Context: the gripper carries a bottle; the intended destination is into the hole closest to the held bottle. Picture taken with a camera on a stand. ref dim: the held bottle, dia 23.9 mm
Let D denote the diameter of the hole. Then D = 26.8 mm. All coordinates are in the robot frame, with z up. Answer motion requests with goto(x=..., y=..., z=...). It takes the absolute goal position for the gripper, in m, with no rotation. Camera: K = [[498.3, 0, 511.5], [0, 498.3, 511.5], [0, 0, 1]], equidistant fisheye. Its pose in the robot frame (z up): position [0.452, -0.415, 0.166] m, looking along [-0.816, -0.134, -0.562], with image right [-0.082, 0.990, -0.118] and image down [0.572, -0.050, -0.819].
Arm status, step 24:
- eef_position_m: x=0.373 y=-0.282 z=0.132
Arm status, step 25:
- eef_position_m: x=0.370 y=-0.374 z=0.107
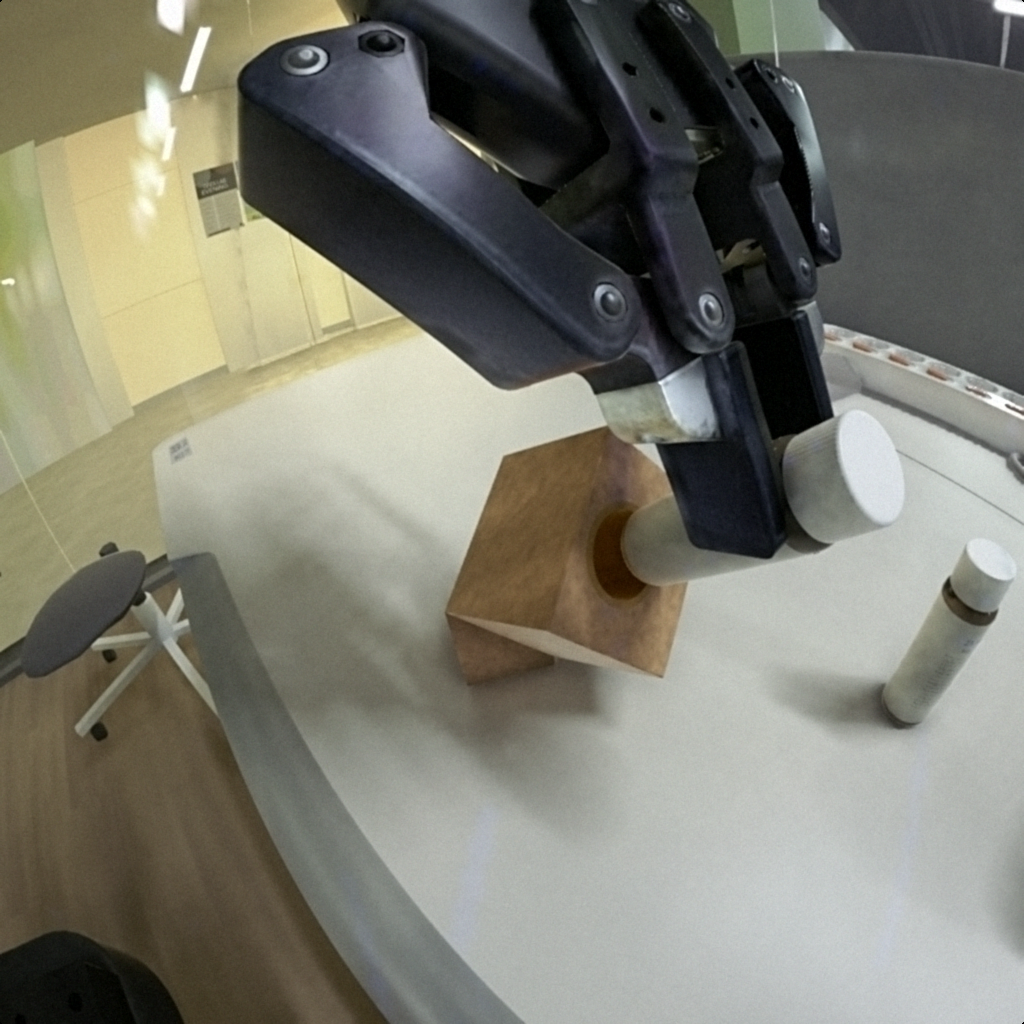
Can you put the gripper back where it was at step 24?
goto(x=0.373, y=-0.282, z=0.132)
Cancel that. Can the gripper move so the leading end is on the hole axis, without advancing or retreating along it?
goto(x=0.374, y=-0.378, z=0.108)
